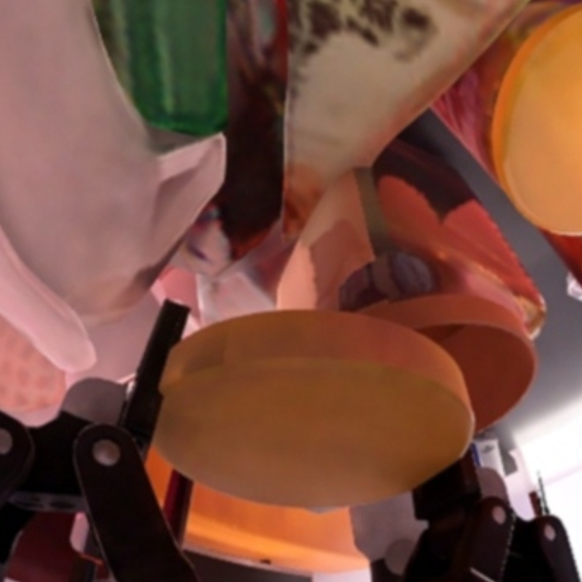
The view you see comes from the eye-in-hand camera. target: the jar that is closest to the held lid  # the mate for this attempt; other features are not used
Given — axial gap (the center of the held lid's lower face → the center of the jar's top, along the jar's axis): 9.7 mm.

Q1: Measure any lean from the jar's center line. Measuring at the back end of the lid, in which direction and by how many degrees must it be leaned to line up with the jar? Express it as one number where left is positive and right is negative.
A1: -2°

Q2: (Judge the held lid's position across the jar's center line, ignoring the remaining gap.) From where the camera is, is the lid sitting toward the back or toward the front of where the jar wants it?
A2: front

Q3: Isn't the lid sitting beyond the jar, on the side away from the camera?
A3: No

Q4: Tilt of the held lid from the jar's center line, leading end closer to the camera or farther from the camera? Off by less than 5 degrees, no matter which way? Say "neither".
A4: neither

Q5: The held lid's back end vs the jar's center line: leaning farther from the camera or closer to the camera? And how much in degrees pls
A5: 1 degree closer

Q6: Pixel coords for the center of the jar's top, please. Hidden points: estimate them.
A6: (422, 404)

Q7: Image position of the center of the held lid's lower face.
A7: (309, 420)

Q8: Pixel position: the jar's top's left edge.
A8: (298, 420)

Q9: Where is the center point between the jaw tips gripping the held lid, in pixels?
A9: (312, 349)

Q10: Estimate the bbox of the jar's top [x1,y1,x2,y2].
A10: [297, 319, 539, 456]

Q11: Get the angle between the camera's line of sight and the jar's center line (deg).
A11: 60

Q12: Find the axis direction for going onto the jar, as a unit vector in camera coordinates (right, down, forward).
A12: [-0.04, -0.57, 0.82]

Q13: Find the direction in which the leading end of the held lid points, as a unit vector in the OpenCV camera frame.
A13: [-0.01, -0.55, 0.83]

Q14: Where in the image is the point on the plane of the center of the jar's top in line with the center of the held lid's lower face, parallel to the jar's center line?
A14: (308, 389)

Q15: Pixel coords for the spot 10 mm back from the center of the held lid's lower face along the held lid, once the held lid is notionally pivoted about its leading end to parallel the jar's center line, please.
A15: (309, 454)
